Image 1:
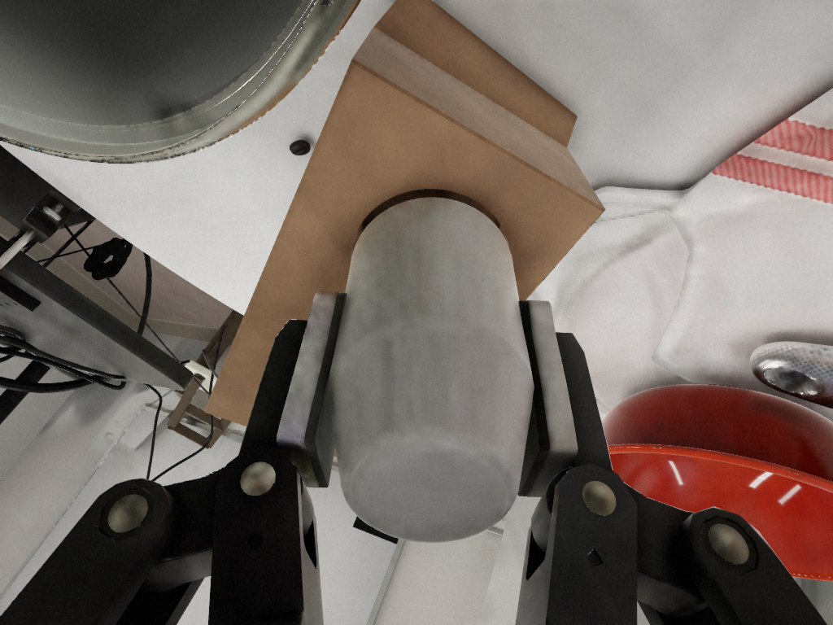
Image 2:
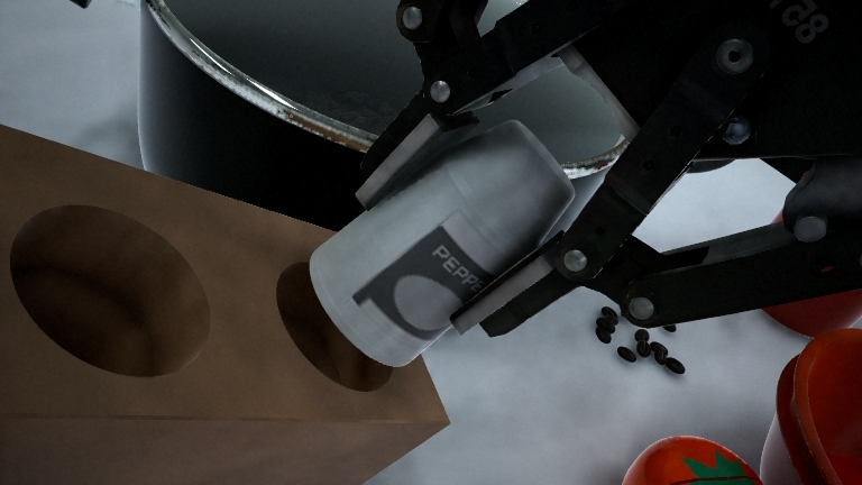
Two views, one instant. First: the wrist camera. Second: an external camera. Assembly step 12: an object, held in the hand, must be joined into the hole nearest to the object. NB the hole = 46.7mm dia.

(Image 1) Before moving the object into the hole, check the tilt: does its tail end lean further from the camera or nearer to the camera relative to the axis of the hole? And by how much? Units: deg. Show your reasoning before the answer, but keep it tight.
If it were straight, the object would be seen about 34° from end-on
It's seen about 29° from end-on
Its tail end leans 34 - 29 = 5° nearer to the camera, so its leading end points further from the camera
=> 5° nearer

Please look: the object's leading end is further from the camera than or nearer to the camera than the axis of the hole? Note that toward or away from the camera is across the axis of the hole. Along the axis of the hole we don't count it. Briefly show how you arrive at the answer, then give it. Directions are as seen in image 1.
Image 1: leading end at (431, 274), hole at (430, 263)
Image 2: leading end at (363, 305), hole at (338, 324)
Let g be the gap along the axis, d the offset away from image 1's camera, and s the offset to the right in image 1
s ≈ 0.4 mm
In image 1 it looks 2.9 mm out along the axis: 0.53 g + 0.85 d = 2.9
In image 2 it looks 9.5 mm out along the axis: 0.84 g - 0.54 d - 0.03 s = 9.5
Solving: g = 9.6 mm, d = -2.6 mm
=> nearer
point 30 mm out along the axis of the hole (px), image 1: (429, 328)
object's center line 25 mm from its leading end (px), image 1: (430, 326)
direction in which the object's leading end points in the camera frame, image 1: [0.03, -0.55, 0.83]
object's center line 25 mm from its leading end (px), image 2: (423, 256)
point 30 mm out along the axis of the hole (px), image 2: (406, 267)
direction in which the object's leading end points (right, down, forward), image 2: [-0.73, 0.61, 0.31]
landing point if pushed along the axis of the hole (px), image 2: (342, 322)
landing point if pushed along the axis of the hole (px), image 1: (431, 256)

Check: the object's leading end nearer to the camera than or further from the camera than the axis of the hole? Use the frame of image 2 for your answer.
further

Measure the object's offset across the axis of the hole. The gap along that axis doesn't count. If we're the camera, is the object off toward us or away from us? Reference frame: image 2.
away from us
